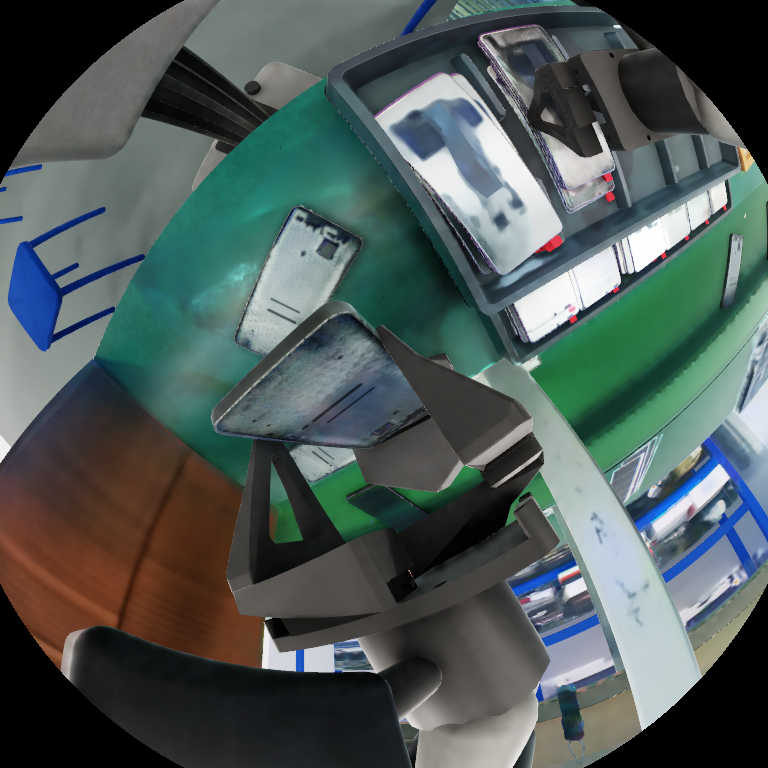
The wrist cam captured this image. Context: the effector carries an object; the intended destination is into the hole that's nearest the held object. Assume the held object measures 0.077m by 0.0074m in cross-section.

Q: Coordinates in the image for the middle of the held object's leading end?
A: [402, 421]

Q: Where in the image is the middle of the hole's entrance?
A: [405, 422]

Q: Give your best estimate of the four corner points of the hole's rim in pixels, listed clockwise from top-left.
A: [363, 437], [445, 393], [452, 406], [368, 449]

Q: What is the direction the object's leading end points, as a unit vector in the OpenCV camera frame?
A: [0.37, 0.23, 0.90]

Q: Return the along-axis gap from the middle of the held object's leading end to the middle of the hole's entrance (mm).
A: 2

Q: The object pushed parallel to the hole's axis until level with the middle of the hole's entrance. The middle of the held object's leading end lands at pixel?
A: [403, 422]

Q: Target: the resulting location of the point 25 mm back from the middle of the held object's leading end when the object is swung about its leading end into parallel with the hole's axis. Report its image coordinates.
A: [392, 418]

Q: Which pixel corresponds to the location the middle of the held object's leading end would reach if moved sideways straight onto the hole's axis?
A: [404, 422]

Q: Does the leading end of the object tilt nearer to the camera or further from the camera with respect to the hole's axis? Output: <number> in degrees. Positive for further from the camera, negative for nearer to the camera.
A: 1.2

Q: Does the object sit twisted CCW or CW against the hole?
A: It sits twisted 8.3° CCW.

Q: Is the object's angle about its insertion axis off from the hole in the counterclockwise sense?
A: Yes.

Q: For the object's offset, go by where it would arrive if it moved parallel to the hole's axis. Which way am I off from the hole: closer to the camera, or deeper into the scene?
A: Deeper into the scene.

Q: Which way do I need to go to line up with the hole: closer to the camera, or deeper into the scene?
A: Closer to the camera.
